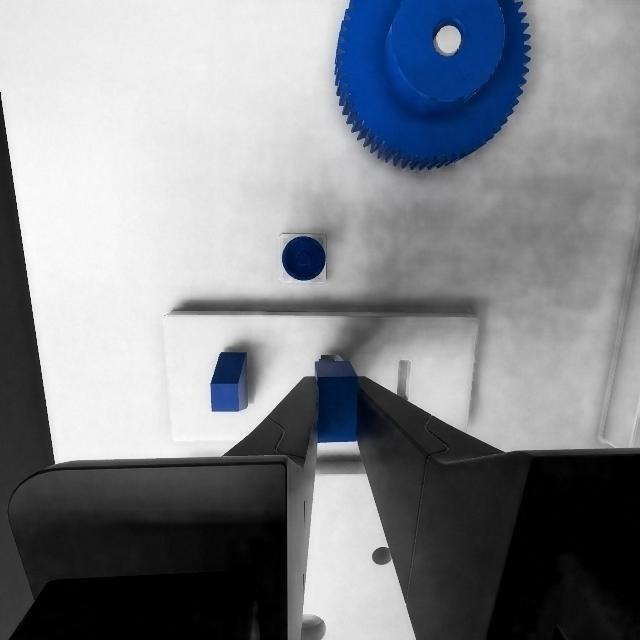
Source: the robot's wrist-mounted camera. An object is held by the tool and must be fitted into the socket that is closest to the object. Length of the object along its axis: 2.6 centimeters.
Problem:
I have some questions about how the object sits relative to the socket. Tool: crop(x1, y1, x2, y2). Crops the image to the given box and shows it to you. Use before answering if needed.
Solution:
crop(260, 330, 370, 440)
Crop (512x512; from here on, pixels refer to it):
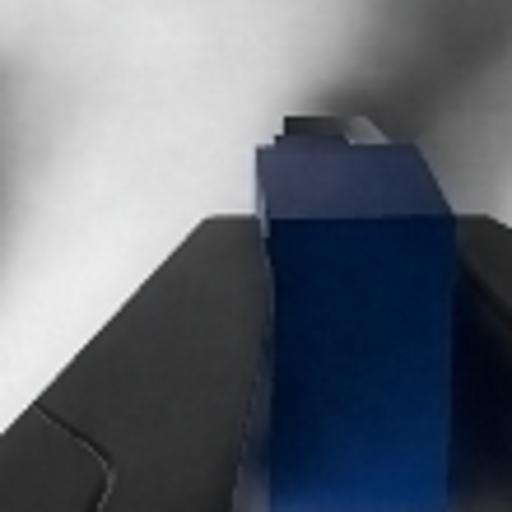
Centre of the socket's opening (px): [344, 226]
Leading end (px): [321, 232]
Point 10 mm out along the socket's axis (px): [356, 274]
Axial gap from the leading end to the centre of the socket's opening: 1.3 mm
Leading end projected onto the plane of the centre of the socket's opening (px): [320, 227]
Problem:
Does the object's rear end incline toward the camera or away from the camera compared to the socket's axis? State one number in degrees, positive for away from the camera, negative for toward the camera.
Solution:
-1
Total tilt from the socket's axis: 2 degrees
